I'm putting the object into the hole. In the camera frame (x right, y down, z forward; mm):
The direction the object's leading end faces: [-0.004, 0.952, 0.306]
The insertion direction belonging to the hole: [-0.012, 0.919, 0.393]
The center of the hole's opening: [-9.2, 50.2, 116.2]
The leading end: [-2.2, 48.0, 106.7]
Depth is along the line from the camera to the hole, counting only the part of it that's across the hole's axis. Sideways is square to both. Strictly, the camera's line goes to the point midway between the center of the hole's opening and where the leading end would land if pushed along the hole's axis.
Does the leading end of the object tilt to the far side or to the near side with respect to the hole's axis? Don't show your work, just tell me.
near side
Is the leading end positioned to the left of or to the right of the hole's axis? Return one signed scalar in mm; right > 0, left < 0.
6
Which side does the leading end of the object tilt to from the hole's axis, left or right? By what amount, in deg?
0 deg
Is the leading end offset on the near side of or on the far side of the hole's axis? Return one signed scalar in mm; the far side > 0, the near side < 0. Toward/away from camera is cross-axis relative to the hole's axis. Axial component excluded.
-8
